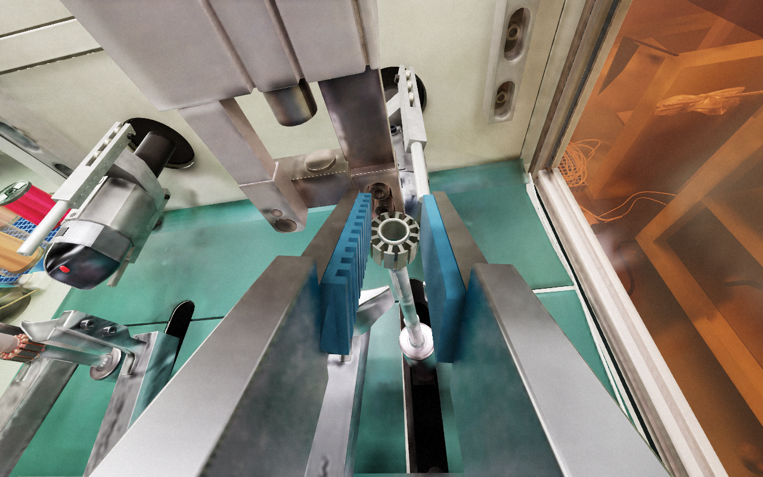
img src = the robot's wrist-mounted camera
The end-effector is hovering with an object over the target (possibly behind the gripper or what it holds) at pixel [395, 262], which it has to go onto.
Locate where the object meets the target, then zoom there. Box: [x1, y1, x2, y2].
[340, 200, 440, 300]
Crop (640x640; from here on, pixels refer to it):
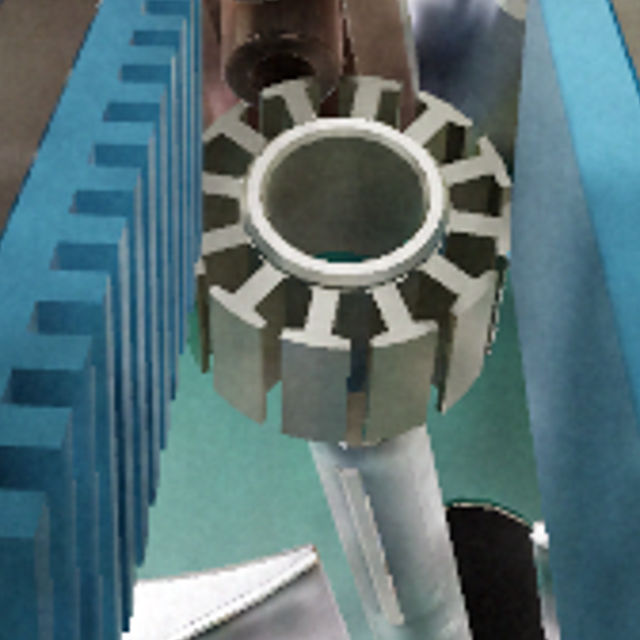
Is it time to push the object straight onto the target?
No. Tilt the object's upper end 10 degrees left, pivoting on its leading end. Then slide it straight on.
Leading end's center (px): [338, 314]
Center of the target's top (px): [359, 402]
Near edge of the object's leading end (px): [374, 449]
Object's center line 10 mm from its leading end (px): [344, 209]
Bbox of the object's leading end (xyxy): [183, 190, 494, 452]
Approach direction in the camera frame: [0.17, 0.55, 0.82]
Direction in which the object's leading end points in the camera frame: [0.00, 0.57, 0.82]
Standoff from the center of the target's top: 10.8 mm
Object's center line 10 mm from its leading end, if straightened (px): [311, 214]
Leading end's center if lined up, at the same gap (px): [334, 310]
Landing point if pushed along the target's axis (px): [363, 406]
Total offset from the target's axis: 0.4 mm
